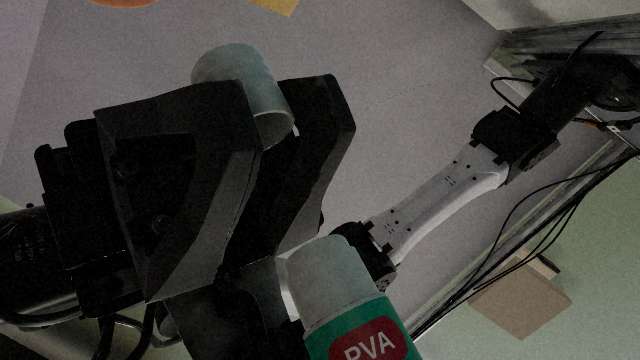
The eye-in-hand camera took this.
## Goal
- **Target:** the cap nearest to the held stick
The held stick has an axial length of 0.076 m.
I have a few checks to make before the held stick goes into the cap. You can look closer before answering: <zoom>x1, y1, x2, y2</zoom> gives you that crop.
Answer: <zoom>130, 20, 470, 360</zoom>
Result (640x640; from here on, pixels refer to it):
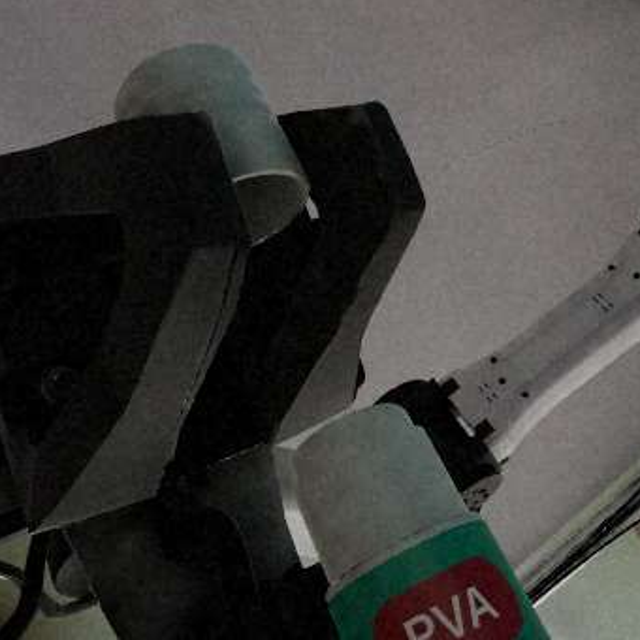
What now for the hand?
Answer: Swing the held stick's back end 14.2° to the far side, pivoting on its leading end. Shift the held stick 5.1 mm to the near side. Then push it straight in.
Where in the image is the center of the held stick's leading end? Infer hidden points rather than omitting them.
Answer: (347, 435)
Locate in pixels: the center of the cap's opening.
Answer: (240, 217)
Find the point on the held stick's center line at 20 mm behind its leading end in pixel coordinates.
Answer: (424, 597)
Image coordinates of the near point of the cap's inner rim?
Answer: (225, 184)
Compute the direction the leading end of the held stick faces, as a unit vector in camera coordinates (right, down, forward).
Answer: [-0.42, -0.76, 0.49]
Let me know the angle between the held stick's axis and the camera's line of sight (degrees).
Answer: 71.0°
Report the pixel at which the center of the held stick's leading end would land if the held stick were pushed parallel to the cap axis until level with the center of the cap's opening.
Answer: (250, 231)
